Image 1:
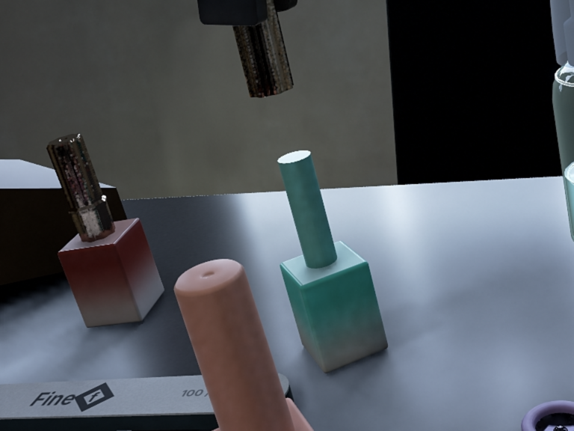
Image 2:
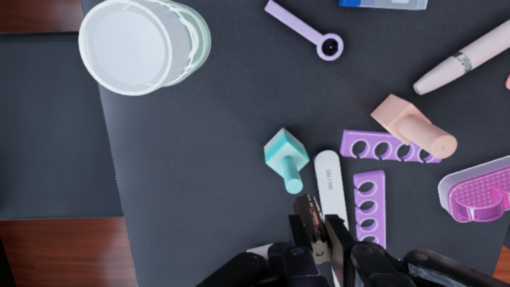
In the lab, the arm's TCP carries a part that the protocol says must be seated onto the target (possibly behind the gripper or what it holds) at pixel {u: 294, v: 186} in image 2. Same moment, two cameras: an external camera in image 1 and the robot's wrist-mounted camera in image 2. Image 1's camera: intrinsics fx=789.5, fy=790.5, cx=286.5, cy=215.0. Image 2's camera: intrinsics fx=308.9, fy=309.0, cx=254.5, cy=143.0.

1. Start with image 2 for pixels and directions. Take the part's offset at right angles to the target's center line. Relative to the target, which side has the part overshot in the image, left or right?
Right

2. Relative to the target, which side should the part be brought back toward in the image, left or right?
Left

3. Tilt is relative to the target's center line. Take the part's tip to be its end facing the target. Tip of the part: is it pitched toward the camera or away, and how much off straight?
Away, 2°

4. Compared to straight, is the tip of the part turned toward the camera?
No
